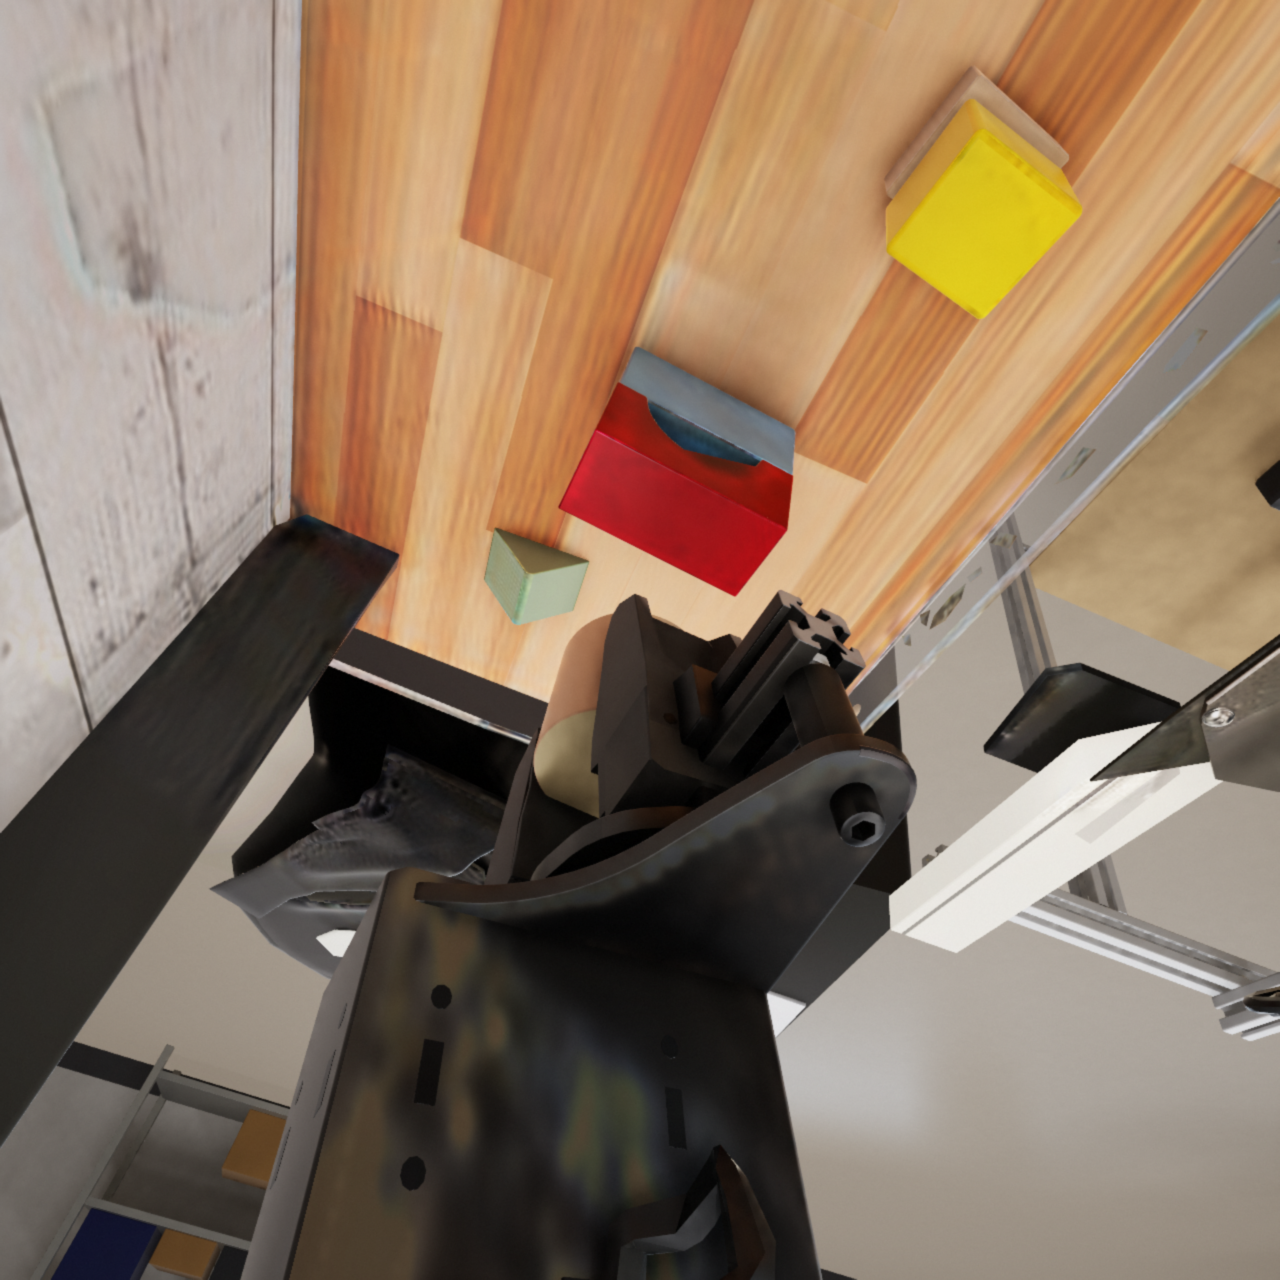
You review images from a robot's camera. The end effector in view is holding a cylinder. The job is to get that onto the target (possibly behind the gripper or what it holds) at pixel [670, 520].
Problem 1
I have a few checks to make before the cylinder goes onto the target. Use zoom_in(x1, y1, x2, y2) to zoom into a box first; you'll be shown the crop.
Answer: zoom_in(350, 120, 970, 740)
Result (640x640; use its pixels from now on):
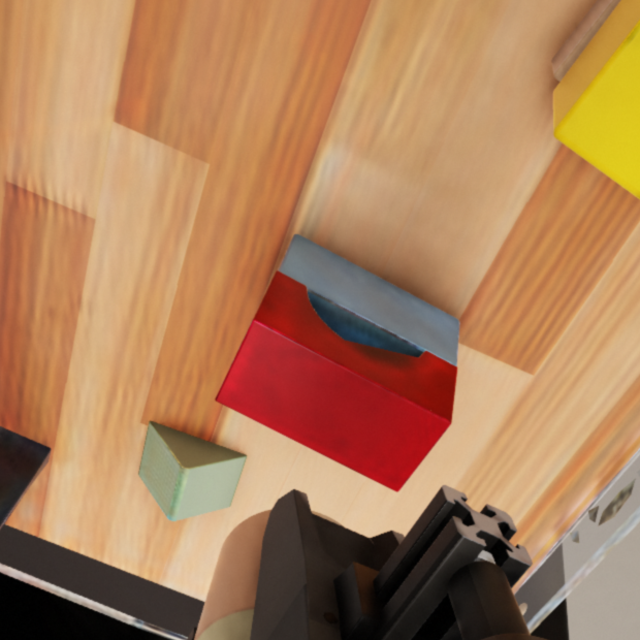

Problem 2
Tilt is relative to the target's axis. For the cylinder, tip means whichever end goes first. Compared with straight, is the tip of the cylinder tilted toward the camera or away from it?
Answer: The tip is tilted 9° away from the camera.

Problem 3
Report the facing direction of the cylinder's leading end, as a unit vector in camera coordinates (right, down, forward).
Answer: [0.10, -0.58, 0.81]

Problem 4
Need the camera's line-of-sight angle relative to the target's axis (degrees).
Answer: 36°

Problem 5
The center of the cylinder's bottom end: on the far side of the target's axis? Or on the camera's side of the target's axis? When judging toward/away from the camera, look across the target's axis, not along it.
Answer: Camera's side

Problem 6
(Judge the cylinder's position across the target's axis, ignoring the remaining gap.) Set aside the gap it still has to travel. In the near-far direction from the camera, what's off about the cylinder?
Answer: It's too near the camera.

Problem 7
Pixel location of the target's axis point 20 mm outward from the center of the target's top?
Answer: (318,457)

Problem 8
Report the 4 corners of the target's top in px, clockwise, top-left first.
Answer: (252,320), (453,422), (398,493), (213,403)

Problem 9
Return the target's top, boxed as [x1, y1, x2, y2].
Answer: [213, 320, 453, 493]

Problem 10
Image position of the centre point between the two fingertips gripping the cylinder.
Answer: (278,593)

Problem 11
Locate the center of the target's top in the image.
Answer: (330,413)

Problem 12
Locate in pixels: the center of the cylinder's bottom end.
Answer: (293,568)

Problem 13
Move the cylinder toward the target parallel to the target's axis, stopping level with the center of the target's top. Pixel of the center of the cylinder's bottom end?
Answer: (347,365)

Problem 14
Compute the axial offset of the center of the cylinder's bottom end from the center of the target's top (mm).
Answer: 75 mm
